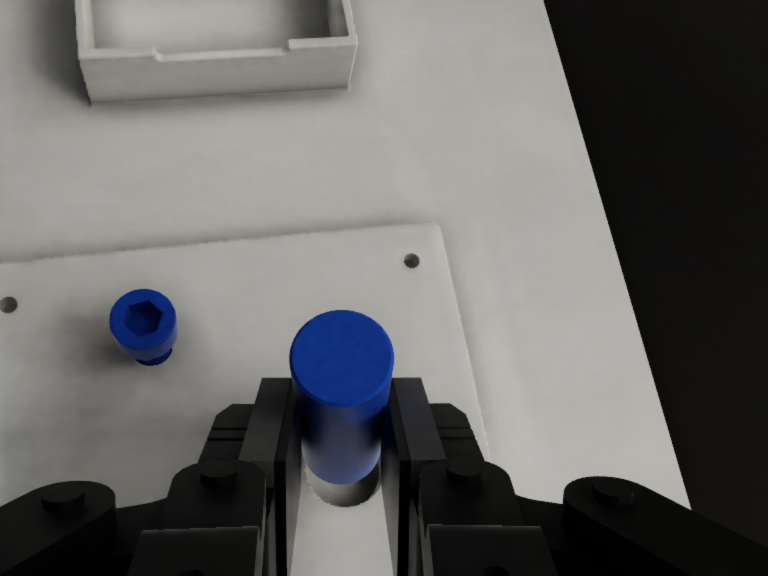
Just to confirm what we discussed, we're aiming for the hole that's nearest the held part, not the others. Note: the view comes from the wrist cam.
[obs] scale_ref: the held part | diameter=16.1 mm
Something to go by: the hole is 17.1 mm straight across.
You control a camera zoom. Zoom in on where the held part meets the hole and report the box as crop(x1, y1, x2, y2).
crop(250, 320, 480, 550)
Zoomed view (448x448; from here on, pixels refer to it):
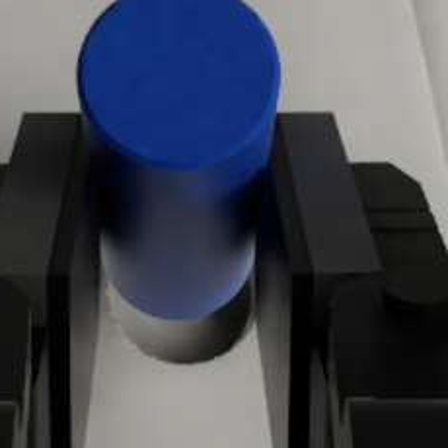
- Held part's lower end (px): (178,245)
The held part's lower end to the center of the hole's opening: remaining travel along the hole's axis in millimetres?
Can't tell exactly when looking along the axis: about 0 to 16 mm. A look from the side would settle it.
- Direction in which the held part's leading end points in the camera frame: [-0.04, 0.44, 0.90]
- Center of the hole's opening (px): (184,283)
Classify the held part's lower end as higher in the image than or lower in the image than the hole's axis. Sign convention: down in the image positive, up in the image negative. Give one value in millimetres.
-2.2
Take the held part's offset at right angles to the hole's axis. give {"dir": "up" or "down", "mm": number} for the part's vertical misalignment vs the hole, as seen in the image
{"dir": "up", "mm": 2.2}
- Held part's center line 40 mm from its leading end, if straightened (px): (233,155)
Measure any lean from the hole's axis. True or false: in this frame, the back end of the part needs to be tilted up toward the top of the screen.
False
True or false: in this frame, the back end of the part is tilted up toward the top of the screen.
True
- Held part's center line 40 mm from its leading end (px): (178,111)
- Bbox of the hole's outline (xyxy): [107, 206, 261, 363]
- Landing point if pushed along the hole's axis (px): (167,262)
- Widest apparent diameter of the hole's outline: 157 px
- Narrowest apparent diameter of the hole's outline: 153 px
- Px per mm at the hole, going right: 9.0
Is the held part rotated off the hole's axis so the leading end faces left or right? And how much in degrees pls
Right, 7°
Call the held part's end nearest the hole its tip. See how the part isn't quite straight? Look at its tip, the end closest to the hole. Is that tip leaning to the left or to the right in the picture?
Right
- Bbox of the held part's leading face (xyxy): [101, 171, 254, 321]
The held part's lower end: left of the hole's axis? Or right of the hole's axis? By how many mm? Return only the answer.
Left, 2.0 mm
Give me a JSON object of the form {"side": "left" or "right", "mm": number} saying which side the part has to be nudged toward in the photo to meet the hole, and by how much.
{"side": "right", "mm": 2.0}
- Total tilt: 8°
